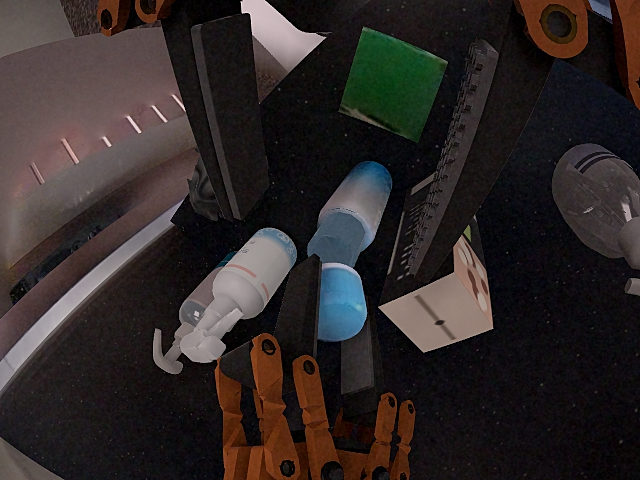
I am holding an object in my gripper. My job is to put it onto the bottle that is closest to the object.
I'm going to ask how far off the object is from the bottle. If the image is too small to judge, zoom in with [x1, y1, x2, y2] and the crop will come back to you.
[260, 210, 400, 350]
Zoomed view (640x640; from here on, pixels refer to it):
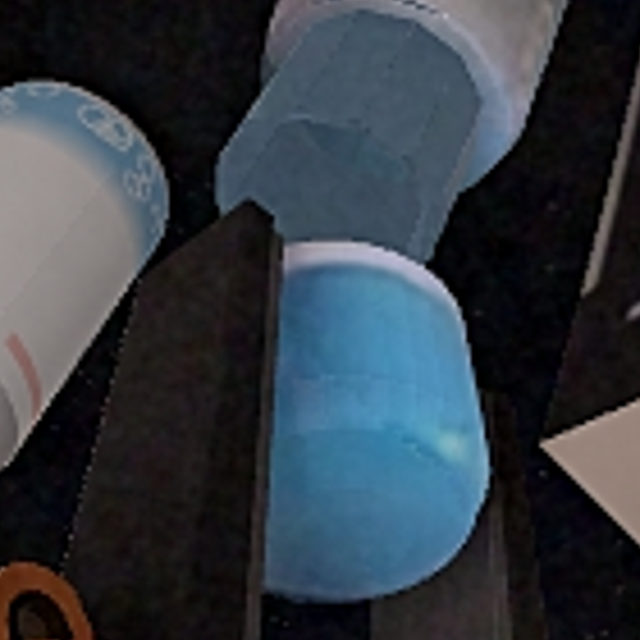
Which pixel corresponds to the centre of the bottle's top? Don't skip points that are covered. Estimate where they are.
(322, 210)
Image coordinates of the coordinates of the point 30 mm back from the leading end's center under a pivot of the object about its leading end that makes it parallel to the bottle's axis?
(244, 515)
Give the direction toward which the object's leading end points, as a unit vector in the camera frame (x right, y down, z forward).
[-0.02, -0.55, 0.83]
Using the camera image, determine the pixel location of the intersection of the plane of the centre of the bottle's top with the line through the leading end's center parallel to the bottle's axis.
(358, 281)
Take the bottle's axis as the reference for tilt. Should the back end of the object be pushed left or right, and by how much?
Left, 20°
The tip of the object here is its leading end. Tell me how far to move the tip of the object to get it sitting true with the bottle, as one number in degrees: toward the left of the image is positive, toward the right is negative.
-20°
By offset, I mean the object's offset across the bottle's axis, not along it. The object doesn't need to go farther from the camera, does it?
No, it doesn't.
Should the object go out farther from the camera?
No
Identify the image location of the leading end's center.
(324, 352)
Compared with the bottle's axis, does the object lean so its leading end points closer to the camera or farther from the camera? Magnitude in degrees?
Farther, 9 deg
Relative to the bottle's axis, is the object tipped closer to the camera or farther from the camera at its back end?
Closer
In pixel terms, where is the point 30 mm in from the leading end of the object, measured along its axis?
(337, 521)
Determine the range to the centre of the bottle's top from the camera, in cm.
18.2 cm
